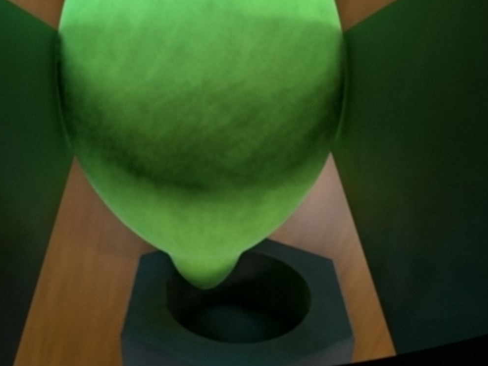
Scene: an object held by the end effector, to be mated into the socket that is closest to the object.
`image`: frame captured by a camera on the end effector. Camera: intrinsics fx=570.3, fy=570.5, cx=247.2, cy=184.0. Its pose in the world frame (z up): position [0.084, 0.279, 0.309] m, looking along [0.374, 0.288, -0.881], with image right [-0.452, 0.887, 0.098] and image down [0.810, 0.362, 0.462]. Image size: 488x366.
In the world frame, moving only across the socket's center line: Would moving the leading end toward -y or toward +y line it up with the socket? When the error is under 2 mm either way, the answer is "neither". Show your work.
Move to the right ≈ 6.3 mm, along [-0.41, 0.91, 0.08]
Move away from the viewer ≈ 0.7 mm, along [-0.03, 0.07, -1.00]
y: 6.3 × 0.91 + 0.7 × 0.07 = 5.8 mm
So: +y
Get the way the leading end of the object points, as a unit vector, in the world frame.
[0.89, 0.42, 0.16]
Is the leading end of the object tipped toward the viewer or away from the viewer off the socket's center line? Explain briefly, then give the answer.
If it were straight, the object would be seen about 52° from end-on
It's seen about 61° from end-on
Its back end leans 61 - 52 = 9° away from the viewer, so its leading end points toward the viewer
So: Toward
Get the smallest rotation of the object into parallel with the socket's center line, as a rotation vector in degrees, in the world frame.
[-4, 8, -1]
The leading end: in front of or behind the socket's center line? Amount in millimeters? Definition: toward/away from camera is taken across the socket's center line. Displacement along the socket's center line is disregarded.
0.7 mm in front
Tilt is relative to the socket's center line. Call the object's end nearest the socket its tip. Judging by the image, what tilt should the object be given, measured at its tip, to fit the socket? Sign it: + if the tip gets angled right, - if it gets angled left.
-2°
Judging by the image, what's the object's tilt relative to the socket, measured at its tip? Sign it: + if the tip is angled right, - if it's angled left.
2°
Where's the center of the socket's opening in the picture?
x=238, y=291
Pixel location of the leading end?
x=205, y=287
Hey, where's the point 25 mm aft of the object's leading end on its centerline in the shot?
x=203, y=161
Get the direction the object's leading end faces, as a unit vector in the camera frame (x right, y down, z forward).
[-0.01, 0.95, 0.32]
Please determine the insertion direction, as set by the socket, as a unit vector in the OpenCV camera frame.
[-0.05, 0.89, 0.46]
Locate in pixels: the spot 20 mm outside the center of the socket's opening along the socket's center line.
x=242, y=201
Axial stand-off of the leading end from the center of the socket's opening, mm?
1.5 mm
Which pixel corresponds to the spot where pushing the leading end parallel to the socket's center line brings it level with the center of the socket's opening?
x=205, y=293
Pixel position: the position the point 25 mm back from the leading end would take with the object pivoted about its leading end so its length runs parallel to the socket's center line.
x=207, y=169
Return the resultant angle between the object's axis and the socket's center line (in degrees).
9
